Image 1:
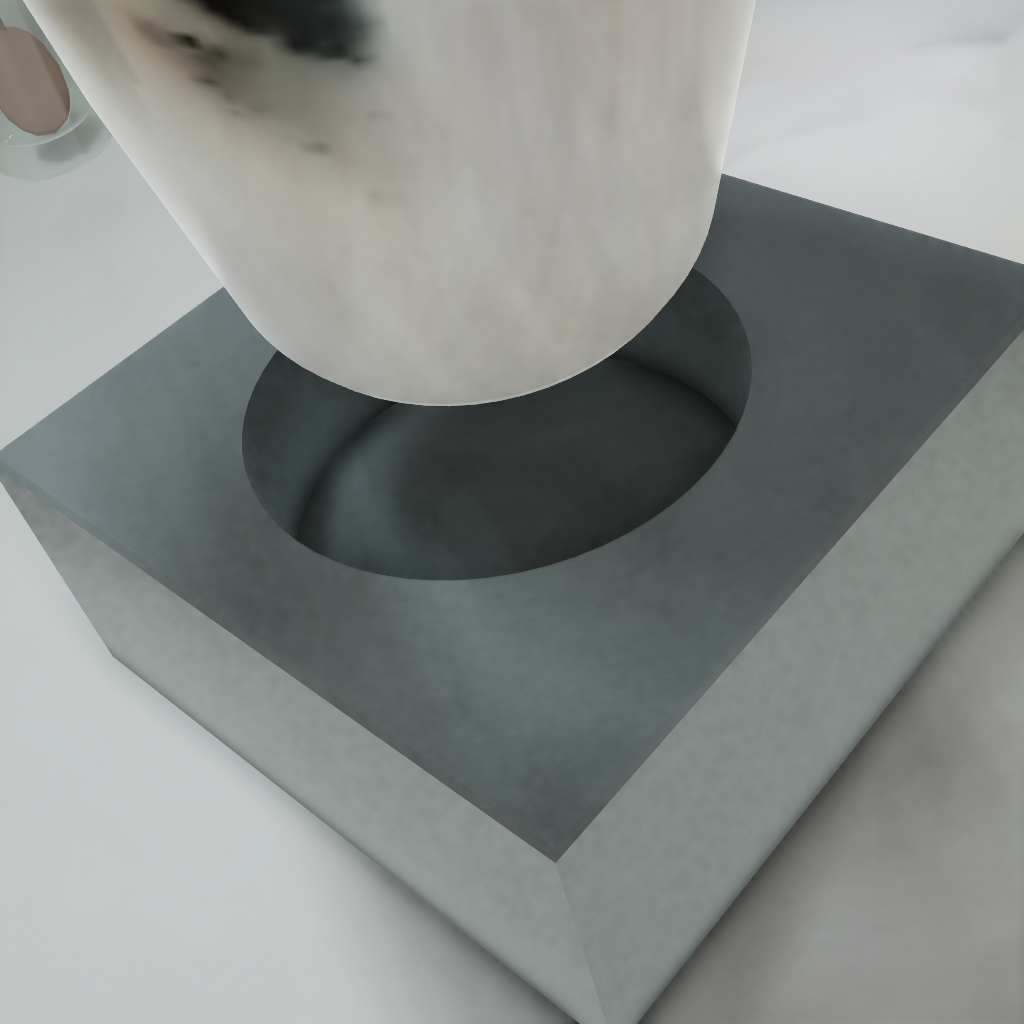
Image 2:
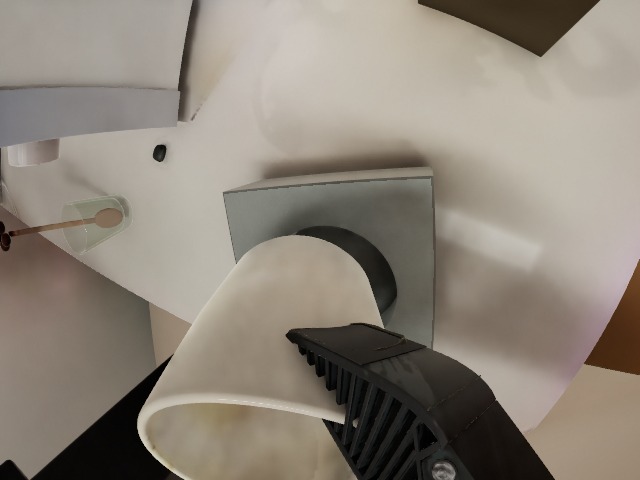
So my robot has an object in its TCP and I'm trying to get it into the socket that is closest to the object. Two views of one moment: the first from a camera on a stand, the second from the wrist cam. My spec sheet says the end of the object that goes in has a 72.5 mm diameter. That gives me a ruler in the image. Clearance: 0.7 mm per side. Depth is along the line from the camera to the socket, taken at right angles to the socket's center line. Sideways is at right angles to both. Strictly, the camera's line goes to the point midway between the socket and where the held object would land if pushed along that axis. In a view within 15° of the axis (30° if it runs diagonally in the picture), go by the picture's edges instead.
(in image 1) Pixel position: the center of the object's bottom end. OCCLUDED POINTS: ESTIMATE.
[467, 208]
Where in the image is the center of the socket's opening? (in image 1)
[490, 383]
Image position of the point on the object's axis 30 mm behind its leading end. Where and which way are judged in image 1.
[430, 45]
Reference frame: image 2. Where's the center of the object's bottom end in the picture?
[300, 294]
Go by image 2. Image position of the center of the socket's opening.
[329, 291]
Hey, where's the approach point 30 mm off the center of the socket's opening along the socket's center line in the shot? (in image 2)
[310, 318]
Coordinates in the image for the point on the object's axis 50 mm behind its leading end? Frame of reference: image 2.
[287, 373]
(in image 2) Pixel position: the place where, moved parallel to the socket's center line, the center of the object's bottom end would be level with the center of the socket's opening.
[315, 275]
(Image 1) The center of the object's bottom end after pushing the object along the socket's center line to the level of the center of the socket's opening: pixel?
[497, 333]
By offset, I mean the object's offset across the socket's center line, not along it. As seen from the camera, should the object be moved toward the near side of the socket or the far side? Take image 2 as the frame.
far
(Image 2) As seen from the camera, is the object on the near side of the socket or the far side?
near
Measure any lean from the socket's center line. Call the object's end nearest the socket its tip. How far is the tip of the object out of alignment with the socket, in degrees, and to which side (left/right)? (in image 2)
17.5 degrees, left
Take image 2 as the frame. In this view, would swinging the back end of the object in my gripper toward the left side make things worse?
No
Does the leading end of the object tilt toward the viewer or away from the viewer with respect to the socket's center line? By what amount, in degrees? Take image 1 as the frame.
away, 17.5°
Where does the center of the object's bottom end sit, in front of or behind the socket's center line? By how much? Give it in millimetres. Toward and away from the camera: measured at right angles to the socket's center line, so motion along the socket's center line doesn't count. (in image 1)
behind, 11 mm
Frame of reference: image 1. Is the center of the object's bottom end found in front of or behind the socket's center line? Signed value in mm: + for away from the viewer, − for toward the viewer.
11
